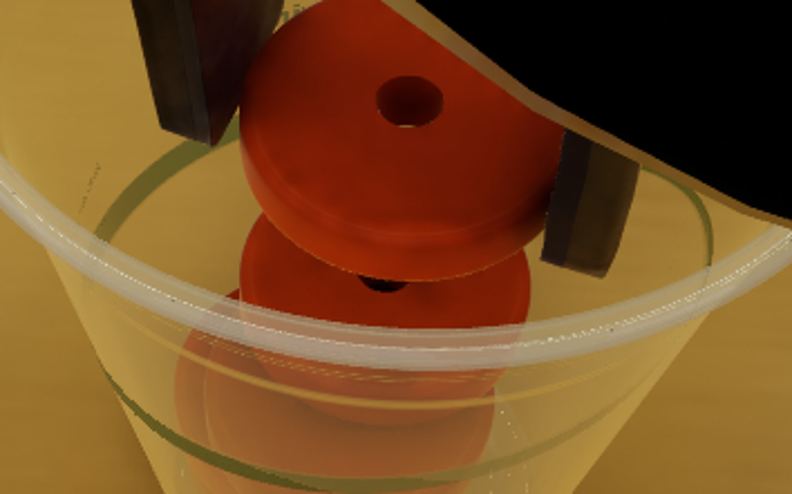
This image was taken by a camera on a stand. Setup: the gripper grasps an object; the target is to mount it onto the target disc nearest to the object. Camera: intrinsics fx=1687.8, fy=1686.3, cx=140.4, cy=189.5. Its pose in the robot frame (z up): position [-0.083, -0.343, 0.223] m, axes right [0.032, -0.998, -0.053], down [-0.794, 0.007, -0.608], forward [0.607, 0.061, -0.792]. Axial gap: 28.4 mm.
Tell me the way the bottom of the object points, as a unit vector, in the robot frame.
[0.01, -0.01, -1.00]
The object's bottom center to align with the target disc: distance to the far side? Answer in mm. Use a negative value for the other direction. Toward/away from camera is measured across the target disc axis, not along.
3.2
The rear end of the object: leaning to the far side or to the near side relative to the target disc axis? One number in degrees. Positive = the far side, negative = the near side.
-1
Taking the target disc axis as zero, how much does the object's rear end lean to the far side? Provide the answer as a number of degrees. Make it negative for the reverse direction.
-1
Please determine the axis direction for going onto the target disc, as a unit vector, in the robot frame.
[0.00, 0.00, -1.00]
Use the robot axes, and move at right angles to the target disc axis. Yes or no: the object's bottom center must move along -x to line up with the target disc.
No
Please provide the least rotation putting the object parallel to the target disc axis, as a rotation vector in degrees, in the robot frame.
[1, 1, 0]
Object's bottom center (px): [404, 151]
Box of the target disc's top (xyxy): [240, 155, 530, 392]
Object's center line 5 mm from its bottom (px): [407, 124]
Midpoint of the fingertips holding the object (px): [406, 133]
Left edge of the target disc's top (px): [241, 251]
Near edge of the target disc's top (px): [371, 391]
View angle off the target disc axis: 35°
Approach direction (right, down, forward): [0.05, 0.61, 0.79]
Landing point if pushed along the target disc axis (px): [389, 289]
